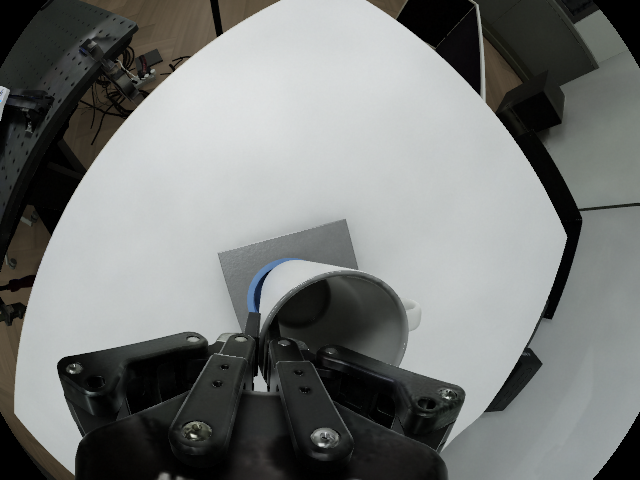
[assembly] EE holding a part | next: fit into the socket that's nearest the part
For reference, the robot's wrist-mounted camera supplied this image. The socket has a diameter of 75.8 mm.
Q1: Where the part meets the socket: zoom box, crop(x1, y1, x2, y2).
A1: crop(220, 220, 380, 380)
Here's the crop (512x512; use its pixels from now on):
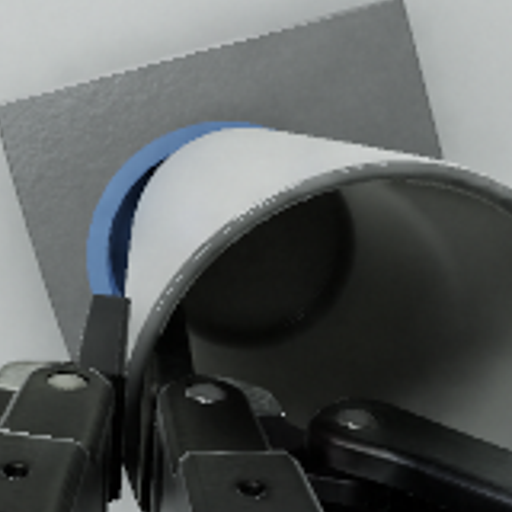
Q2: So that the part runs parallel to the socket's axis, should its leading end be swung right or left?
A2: right
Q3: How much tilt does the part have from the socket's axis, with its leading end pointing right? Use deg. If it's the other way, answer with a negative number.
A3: -4
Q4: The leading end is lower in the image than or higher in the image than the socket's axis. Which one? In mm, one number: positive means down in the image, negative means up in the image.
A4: -8
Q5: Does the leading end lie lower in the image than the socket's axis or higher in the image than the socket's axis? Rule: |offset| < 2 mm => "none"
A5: higher
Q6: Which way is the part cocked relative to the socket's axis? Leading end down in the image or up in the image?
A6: up
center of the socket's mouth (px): [226, 260]
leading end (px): [244, 239]
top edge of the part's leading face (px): [244, 127]
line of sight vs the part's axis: 17°
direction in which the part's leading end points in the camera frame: [-0.26, -0.02, 0.96]
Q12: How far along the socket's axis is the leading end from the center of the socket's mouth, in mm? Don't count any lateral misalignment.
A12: Can't tell exactly when looking along the axis: probably 0 to 14 mm. A look from the side would help.
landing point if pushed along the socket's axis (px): [243, 236]
